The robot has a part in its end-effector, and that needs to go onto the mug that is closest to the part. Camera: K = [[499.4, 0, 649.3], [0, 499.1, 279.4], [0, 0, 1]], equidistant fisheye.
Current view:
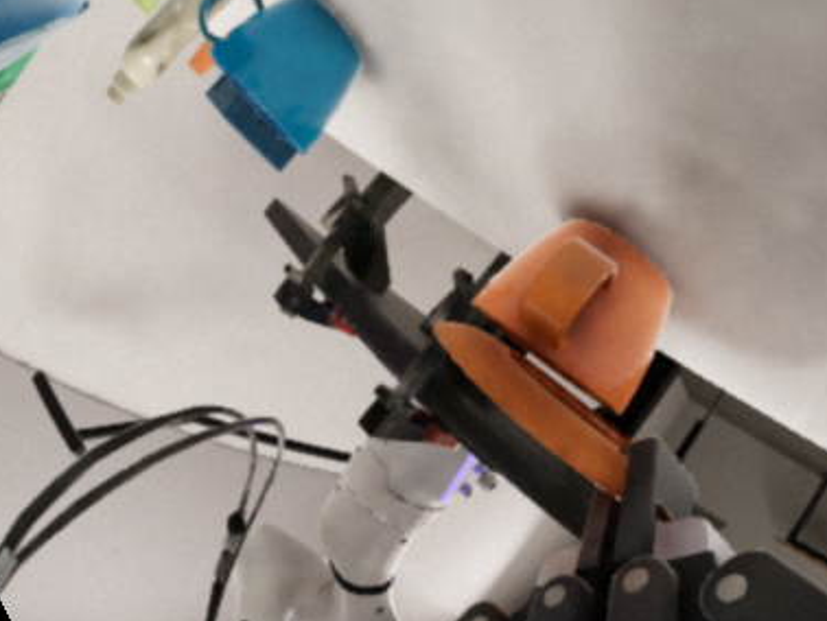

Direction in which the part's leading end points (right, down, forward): [0.61, -0.75, 0.23]
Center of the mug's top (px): (544, 361)
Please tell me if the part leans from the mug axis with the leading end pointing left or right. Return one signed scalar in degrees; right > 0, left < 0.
3
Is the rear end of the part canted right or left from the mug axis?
Left
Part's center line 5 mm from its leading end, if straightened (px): (569, 416)
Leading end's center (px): (578, 403)
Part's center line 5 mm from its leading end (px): (568, 415)
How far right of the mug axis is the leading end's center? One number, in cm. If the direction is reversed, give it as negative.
1.64
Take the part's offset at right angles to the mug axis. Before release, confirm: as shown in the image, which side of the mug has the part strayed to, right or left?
Right
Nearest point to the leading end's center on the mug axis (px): (536, 371)
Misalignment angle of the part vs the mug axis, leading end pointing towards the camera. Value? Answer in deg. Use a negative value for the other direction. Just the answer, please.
3
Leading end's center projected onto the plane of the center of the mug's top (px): (586, 392)
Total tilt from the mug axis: 4°
